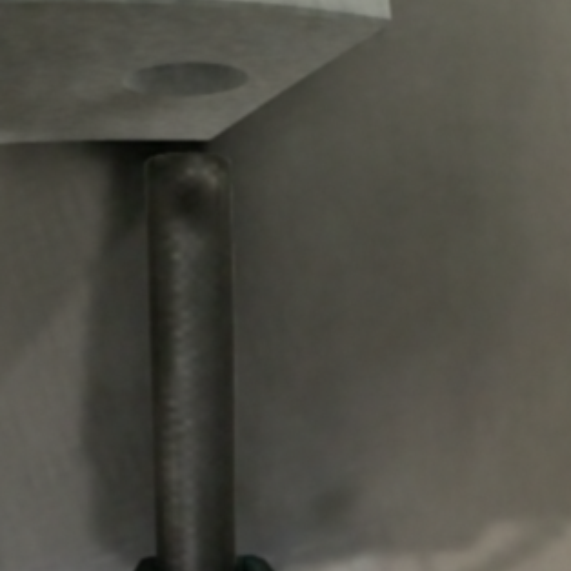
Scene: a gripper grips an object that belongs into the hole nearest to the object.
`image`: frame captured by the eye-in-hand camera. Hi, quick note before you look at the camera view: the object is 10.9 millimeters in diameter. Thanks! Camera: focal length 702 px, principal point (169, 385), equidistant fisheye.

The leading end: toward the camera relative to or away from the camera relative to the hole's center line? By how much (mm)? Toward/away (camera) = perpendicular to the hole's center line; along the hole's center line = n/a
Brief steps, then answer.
Leading end at (187, 158), hole at (185, 80)
Gap along the axis ≈ 9.1 mm
Pushed straight in, it lands at (184, 89)
Its miss has a component of 9.0 px away from the camera
Scale that way ≈ 2.07 px/mm
Offset = 9.0 / 2.07 = 4.3 mm
Answer: away, 4.3 mm

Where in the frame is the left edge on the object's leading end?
(144, 159)

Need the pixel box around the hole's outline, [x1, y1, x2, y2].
[122, 62, 248, 96]

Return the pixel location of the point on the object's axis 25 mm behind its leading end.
(192, 355)

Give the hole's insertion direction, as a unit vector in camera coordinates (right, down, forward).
[-0.04, -0.99, -0.16]

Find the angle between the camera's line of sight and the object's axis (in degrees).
80°

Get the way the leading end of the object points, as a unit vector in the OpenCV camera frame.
[-0.03, -0.99, -0.15]

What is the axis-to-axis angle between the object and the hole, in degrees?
1°
